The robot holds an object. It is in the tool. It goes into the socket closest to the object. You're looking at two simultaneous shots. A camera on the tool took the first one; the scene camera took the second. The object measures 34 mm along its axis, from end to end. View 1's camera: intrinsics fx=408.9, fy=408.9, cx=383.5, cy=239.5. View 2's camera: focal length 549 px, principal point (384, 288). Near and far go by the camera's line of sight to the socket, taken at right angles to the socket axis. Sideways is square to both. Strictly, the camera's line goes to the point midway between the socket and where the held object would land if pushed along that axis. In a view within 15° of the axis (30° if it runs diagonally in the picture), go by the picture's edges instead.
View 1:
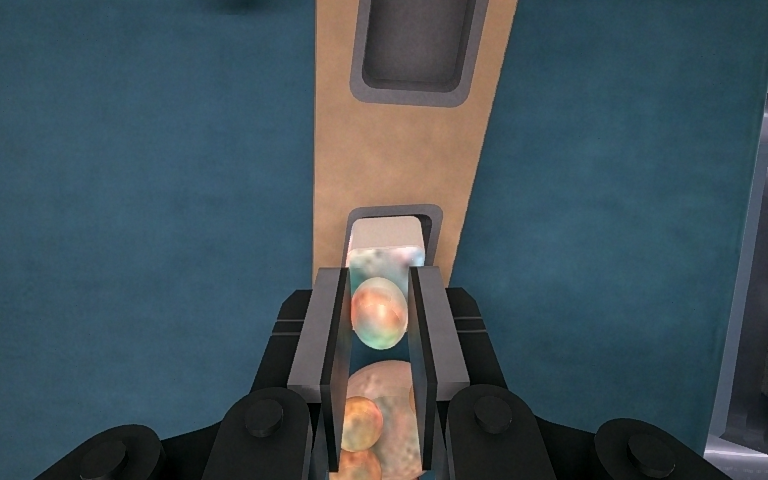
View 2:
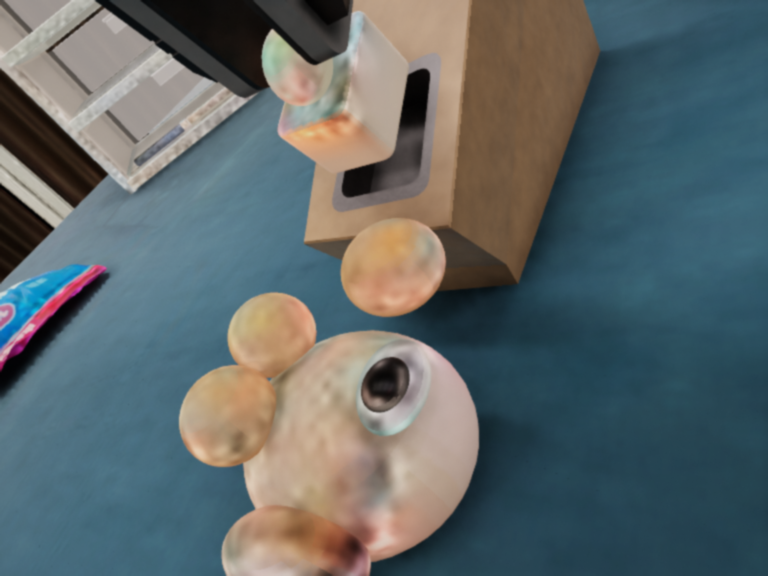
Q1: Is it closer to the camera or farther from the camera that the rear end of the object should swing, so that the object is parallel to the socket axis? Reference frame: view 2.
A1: Closer
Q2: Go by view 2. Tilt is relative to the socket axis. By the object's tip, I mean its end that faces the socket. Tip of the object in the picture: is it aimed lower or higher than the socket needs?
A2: lower
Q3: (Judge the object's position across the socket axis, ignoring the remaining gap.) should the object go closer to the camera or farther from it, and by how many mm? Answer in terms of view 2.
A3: closer to the camera, 3.5 mm
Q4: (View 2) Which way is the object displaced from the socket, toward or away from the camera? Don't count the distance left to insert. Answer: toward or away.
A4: away
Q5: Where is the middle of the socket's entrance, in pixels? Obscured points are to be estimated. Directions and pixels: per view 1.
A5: (387, 255)
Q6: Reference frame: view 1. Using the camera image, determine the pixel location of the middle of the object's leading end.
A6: (380, 254)
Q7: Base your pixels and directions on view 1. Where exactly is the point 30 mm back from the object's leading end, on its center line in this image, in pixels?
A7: (378, 317)
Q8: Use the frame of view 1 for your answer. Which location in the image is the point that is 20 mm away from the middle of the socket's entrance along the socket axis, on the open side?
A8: (387, 297)
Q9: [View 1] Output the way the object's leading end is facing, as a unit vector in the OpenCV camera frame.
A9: [0.01, -0.48, 0.88]
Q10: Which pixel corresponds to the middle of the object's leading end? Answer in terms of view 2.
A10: (370, 120)
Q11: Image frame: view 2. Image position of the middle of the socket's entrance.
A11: (384, 134)
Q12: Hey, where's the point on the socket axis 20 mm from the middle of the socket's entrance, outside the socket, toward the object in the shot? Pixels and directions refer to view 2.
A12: (333, 94)
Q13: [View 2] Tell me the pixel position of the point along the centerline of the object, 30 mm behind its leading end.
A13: (285, 44)
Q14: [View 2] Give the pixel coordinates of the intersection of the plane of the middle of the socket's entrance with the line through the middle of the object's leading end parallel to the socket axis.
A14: (378, 126)
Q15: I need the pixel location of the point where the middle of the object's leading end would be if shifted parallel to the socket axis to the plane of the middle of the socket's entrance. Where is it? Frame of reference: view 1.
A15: (380, 247)
